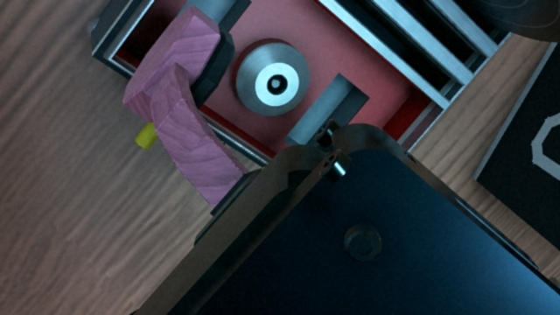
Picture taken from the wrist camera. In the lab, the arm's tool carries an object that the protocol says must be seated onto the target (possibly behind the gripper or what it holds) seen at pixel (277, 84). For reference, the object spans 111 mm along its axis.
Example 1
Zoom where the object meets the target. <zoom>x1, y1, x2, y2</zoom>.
<zoom>30, 0, 310, 280</zoom>
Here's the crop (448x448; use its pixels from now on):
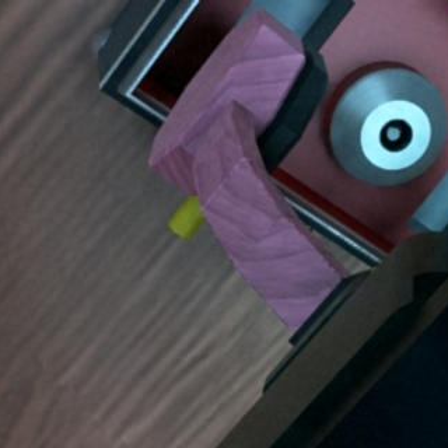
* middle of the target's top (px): (395,135)
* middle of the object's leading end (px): (365,179)
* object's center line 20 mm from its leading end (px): (373,207)
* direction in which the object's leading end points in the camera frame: [-0.14, -0.42, 0.90]
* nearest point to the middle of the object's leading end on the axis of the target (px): (421,166)
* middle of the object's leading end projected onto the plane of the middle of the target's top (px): (343,147)

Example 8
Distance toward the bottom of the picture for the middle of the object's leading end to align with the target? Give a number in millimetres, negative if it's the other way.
-2.3

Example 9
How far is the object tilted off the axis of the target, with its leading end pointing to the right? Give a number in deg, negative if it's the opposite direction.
8

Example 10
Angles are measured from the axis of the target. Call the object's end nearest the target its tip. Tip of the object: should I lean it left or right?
Left.

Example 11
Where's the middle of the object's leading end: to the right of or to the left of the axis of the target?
left

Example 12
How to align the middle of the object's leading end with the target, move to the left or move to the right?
right
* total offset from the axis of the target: 16.6 mm
